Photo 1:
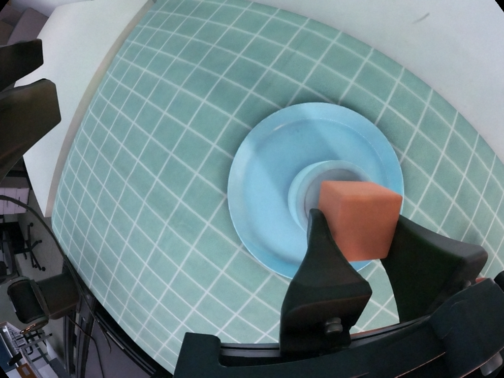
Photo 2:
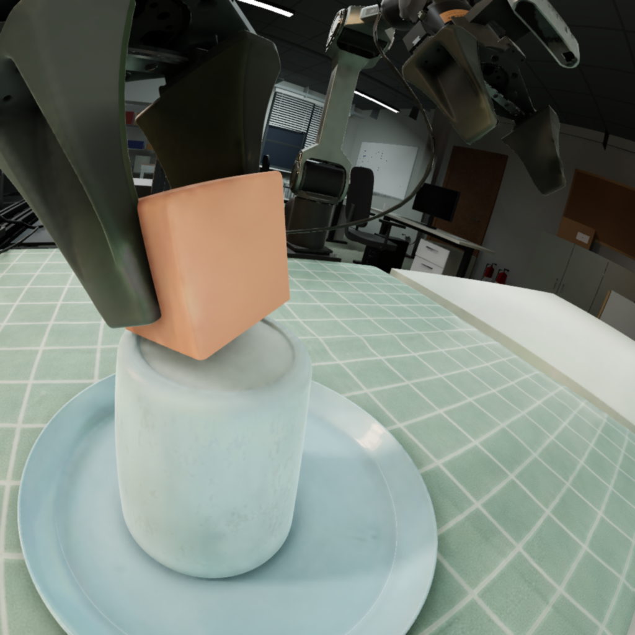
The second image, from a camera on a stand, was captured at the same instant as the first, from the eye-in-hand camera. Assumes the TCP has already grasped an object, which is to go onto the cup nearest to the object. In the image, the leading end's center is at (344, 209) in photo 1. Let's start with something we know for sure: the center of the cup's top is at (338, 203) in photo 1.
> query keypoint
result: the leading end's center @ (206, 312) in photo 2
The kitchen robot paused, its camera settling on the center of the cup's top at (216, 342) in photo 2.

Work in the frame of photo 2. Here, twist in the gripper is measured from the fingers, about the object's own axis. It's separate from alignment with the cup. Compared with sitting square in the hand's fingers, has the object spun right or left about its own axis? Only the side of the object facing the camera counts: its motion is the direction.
Left
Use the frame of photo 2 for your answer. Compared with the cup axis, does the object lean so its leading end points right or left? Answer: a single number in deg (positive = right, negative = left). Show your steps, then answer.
Leading end at (206, 312)
30 mm back along its center line: (187, 200)
If it were straight, that would be at (222, 199)
The difference has a component of 35.3 px left
At about 4.06 px/mm, that's 35.3 / 4.06 = 8.7 mm
Its rear end leans asin(8.7 / 30) = 17° that way, so its leading end points right
So: 17
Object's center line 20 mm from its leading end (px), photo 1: (357, 221)
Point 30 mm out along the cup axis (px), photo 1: (348, 207)
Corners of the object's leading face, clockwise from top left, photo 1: (320, 179), (374, 182), (364, 235), (313, 235)
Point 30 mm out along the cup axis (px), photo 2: (230, 238)
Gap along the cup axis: 9.1 mm
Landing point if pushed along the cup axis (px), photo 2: (203, 341)
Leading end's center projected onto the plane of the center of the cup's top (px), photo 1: (341, 208)
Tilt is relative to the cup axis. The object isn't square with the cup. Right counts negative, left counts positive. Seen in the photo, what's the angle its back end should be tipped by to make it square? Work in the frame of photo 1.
9°
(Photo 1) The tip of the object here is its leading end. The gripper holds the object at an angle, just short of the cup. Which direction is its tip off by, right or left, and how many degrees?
Left, 9 degrees
